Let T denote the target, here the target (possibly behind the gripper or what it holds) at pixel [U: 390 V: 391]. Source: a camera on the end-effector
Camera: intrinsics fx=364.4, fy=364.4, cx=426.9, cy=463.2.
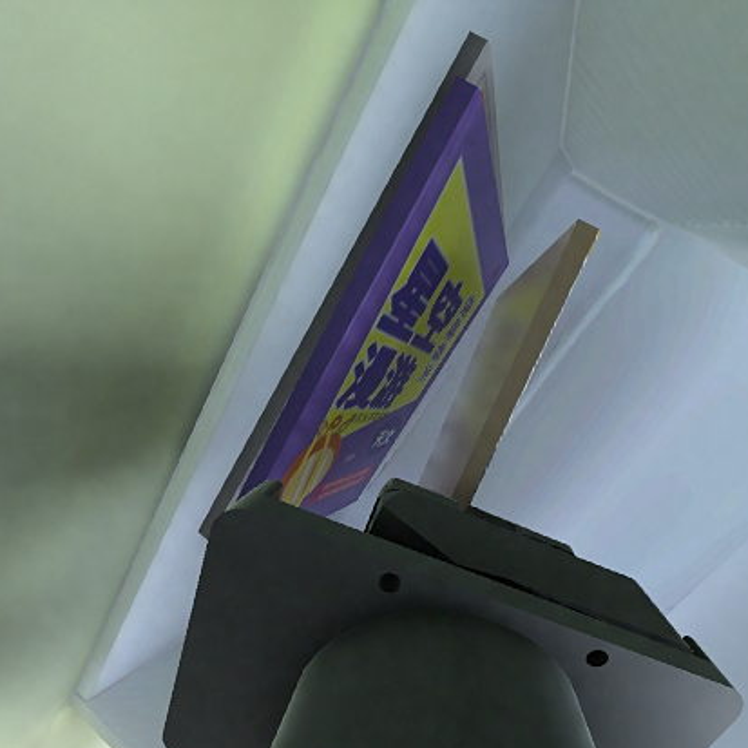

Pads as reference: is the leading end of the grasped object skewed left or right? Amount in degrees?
Can't tell exactly from this view: somewhere between 96 deg left and 67 deg left. A closer look or another angle would help.
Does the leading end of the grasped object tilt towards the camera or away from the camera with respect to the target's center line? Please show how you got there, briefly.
If it were straight, the grasped object would be seen about 84° from end-on
It's seen about 97° from end-on
Its rear end leans 97 - 84 = 13° away from the camera, so its leading end points towards the camera
Final answer: towards
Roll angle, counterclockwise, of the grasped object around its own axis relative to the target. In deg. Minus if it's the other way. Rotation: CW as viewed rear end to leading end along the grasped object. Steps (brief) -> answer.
Across its leading end, its midline runs from (373, 614) to (521, 274)
Matched to the target, that would run from (373, 614) to (521, 274)
So it's rolled about 0°
Final answer: 0
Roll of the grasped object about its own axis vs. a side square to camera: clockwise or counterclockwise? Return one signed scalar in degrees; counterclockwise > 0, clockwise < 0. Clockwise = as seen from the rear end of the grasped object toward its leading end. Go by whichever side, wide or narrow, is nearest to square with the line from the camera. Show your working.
Across its leading end, its midline runs from (373, 614) to (521, 274)
Square to the camera, that would run from (367, 644) to (506, 293)
So it's rolled about 16° counterclockwise
Final answer: 16
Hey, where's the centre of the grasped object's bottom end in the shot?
(436, 468)
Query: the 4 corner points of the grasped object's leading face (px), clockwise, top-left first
(497, 297), (578, 218), (345, 728), (388, 554)
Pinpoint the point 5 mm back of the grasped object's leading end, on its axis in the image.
(445, 471)
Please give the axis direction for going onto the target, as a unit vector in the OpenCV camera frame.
[-0.79, -0.59, 0.13]
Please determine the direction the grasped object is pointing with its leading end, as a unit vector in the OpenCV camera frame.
[-0.93, -0.37, -0.08]
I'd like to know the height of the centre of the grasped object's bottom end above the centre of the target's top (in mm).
47.3
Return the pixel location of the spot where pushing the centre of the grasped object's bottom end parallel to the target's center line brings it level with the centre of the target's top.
(371, 419)
